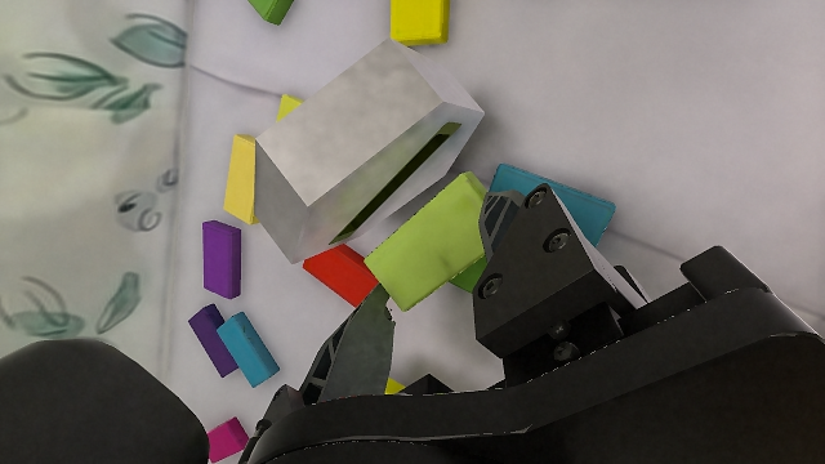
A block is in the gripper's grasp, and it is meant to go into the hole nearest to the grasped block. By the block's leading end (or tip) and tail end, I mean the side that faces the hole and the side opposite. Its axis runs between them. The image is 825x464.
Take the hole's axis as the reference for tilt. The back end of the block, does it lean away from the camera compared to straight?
Yes
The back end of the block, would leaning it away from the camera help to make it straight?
No
